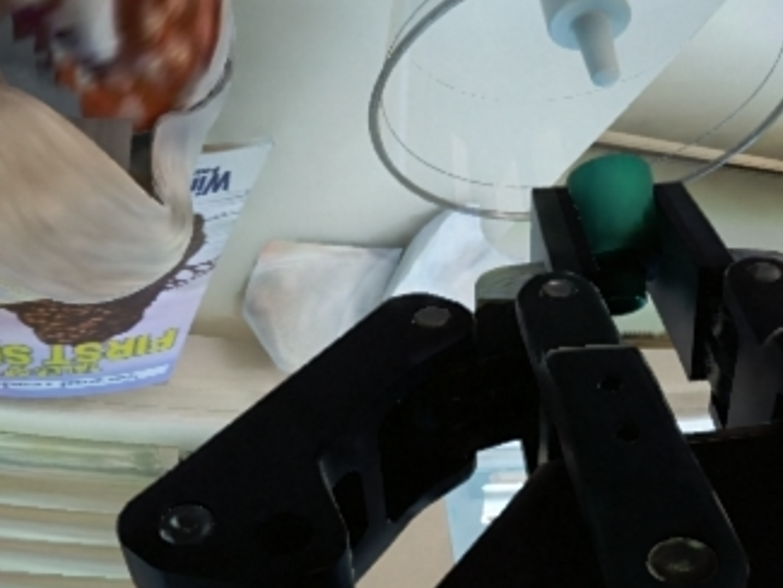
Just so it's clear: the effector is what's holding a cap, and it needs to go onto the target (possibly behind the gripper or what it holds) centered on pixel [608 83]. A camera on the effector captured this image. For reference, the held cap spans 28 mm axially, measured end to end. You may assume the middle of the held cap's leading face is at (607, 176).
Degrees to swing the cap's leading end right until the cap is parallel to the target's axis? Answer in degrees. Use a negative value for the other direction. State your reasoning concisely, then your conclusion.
Leading end at (607, 176)
20 mm back along its center line: (616, 268)
If it were straight, that would be at (632, 267)
The difference has a component of 15.9 px left
At about 5.43 px/mm, that's 15.9 / 5.43 = 2.9 mm
Its rear end leans asin(2.9 / 20) = 8° that way, so its leading end points right
So: -8
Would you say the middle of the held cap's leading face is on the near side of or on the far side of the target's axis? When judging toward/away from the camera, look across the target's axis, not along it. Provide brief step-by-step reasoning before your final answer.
Leading end at (607, 176), target at (608, 83)
Gap along the axis ≈ 14.7 mm
Pushed straight on, it lands at (590, 115)
Its miss has a component of 26.1 px to the far side
Scale that way ≈ 2.8 px/mm
Offset = 26.1 / 2.8 = 9.3 mm
So: Far side
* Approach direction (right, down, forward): [-0.16, -0.79, 0.59]
